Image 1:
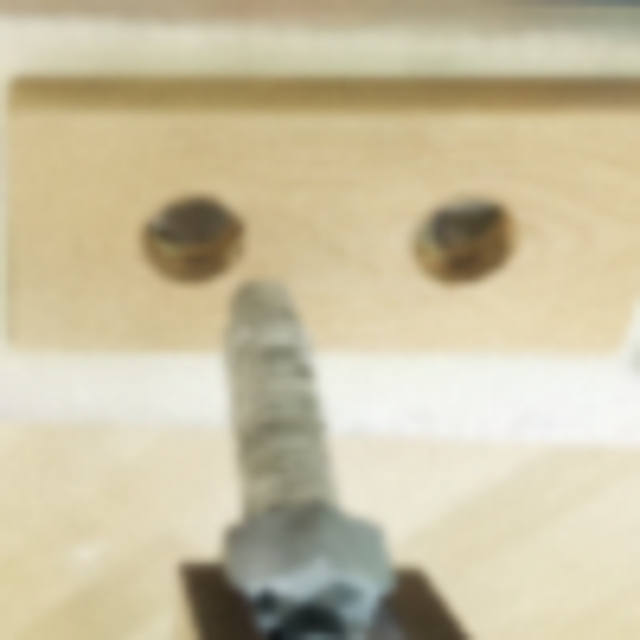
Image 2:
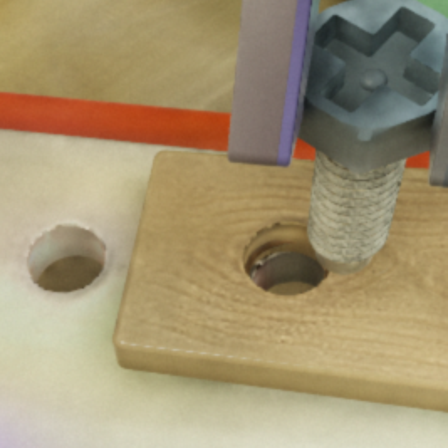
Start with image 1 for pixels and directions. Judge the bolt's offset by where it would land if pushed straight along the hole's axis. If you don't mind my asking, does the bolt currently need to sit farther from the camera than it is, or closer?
closer
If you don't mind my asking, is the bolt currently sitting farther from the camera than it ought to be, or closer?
farther
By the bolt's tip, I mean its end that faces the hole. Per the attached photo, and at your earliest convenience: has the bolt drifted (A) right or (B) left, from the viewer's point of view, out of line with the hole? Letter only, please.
A
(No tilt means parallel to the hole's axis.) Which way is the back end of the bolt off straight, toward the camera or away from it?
Away from the camera, by 6°.
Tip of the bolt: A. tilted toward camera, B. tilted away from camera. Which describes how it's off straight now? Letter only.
A
